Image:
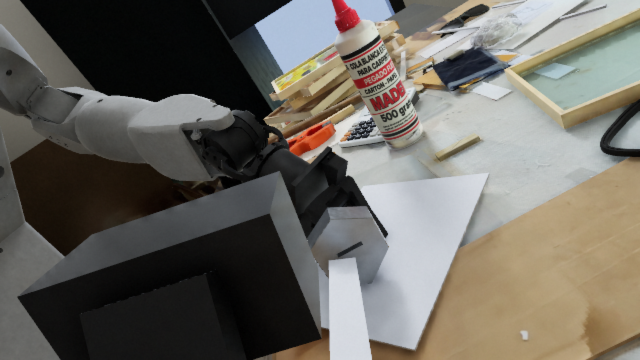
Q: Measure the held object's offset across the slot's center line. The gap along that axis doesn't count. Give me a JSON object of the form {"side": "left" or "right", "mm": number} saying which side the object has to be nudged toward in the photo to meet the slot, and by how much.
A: {"side": "right", "mm": 9.1}
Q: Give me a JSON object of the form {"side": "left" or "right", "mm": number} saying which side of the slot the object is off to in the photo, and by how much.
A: {"side": "left", "mm": 9.1}
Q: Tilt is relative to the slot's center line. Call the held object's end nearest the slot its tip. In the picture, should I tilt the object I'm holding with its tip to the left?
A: Yes
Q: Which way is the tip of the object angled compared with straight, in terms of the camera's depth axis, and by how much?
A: Away from the camera, 10.6°
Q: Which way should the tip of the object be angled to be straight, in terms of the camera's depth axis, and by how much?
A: Toward the camera, 10.6°
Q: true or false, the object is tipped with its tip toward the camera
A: false
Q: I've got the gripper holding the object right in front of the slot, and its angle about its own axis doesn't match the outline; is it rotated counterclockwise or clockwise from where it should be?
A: It's rotated 21.8° clockwise from where it should be.
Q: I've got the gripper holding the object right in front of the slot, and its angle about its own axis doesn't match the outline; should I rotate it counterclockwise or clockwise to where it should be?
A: Rotate it 21.8° counterclockwise.
